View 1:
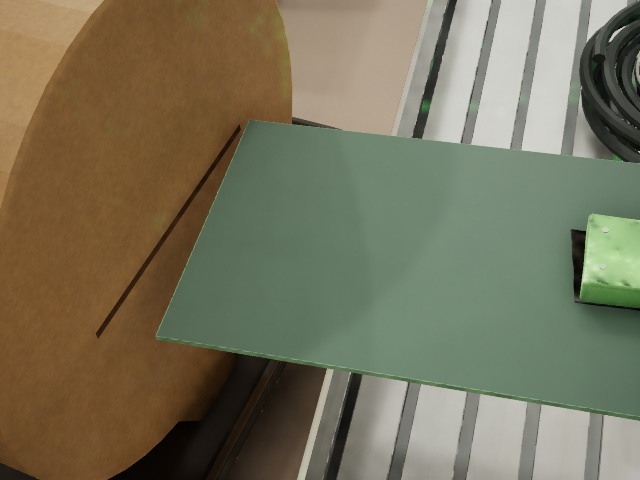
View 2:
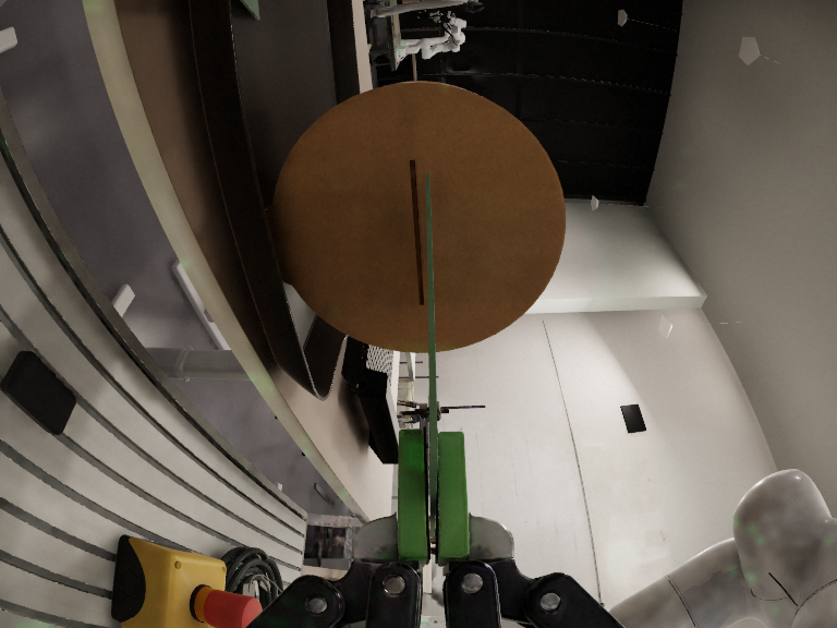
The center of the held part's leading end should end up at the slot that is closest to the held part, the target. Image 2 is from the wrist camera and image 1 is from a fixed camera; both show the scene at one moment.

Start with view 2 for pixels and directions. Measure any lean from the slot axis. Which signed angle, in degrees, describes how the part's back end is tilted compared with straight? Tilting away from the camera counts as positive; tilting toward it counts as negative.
+10°

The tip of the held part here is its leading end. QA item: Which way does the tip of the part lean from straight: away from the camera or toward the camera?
The tip leans 10° toward the camera.

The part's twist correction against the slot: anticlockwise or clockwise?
The twist correction is anticlockwise.

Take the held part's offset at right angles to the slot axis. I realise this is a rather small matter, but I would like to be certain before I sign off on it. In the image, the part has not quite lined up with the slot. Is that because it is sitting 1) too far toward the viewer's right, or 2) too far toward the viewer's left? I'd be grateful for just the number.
1
